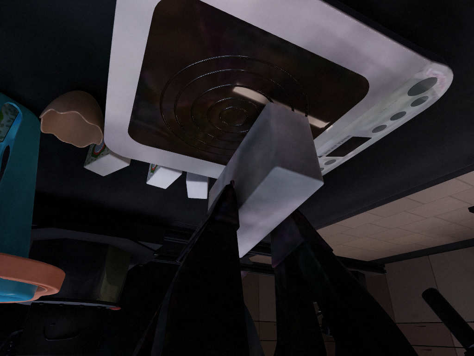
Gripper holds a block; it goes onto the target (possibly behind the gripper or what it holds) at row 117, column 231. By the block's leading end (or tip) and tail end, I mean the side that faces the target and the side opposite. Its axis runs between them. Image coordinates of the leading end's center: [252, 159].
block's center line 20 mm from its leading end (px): [253, 191]
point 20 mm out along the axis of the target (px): [230, 145]
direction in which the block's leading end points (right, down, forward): [0.00, -0.77, 0.64]
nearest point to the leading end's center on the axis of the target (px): [229, 171]
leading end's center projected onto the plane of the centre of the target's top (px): [251, 103]
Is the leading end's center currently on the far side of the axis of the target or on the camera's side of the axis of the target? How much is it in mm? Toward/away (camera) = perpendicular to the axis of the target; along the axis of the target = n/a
12.2 mm to the camera's side
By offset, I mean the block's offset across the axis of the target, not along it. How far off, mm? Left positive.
-11.8 mm
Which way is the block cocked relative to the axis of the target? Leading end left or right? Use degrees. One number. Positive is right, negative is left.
-1
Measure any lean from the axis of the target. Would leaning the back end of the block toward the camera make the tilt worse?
Yes
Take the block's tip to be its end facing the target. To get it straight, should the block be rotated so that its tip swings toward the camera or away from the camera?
Toward the camera
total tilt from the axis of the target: 12°
